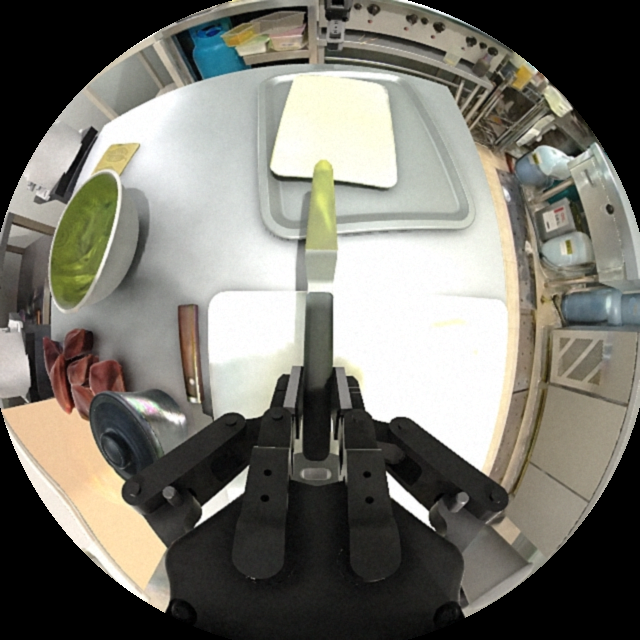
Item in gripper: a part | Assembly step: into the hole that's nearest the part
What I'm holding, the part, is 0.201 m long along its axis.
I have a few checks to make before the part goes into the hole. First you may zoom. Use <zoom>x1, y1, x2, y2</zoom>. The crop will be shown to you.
<zoom>250, 330, 430, 510</zoom>
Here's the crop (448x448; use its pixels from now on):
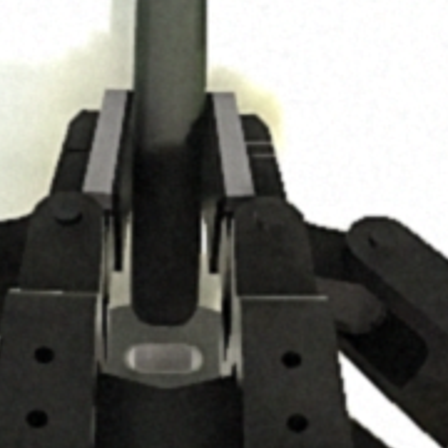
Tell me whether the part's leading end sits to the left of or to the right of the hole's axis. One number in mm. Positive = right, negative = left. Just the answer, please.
0.1
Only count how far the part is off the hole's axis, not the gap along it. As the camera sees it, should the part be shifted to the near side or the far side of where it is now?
the far side
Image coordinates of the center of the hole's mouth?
[162, 357]
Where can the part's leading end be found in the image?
[164, 319]
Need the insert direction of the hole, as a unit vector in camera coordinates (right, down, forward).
[-0.02, 1.00, 0.00]
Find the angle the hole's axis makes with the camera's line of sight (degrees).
51 degrees
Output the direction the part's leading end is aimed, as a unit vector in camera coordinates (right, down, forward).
[-0.02, 1.00, 0.01]
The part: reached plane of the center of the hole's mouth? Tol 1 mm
no
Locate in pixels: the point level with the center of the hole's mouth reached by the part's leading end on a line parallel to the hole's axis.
[163, 367]
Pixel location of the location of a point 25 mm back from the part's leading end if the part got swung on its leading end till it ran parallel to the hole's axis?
[165, 236]
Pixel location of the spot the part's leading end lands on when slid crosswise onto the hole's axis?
[163, 311]
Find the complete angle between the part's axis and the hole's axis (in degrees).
0 degrees
